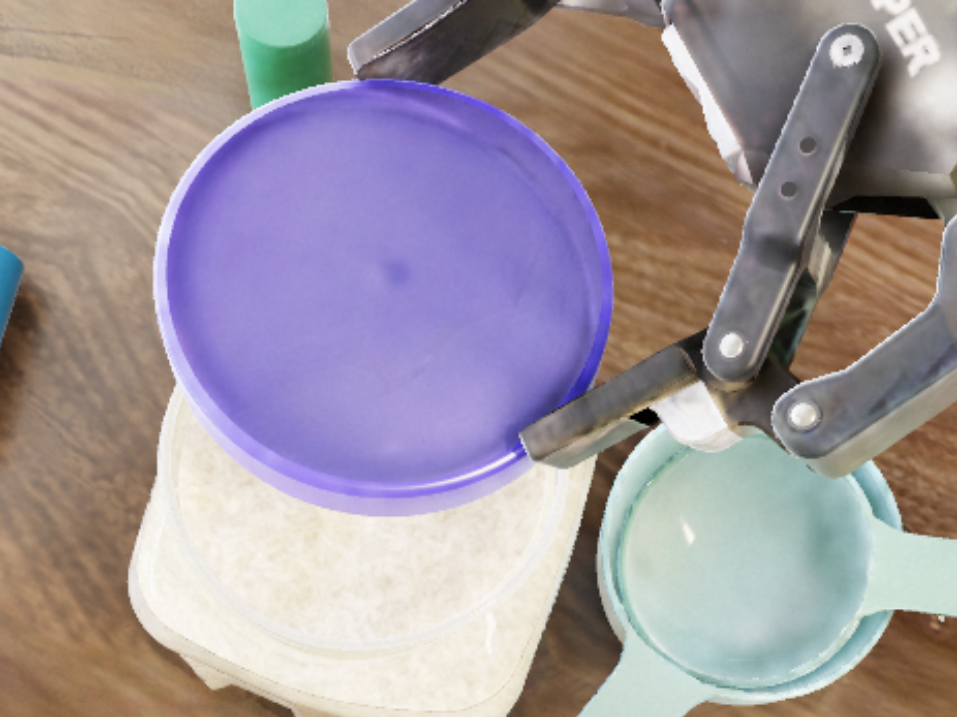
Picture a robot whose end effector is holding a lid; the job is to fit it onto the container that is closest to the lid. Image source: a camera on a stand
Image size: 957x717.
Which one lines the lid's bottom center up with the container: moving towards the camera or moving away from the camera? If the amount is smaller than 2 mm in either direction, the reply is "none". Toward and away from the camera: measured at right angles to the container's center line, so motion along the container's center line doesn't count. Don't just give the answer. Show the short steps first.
Bottom at [388, 305], container at [368, 450]
Gap along the axis ≈ 15.1 mm
Pushed straight on, it lands at [389, 331]
Its miss has a component of 117.4 px away from the camera
Scale that way ≈ 4.25 px/mm
Offset = 117.4 / 4.25 = 27.6 mm
Final answer: Towards
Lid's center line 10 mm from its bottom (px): [388, 286]
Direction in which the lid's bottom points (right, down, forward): [-0.15, 0.27, 0.95]
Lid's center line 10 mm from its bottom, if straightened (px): [387, 286]
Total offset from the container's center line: 28.4 mm
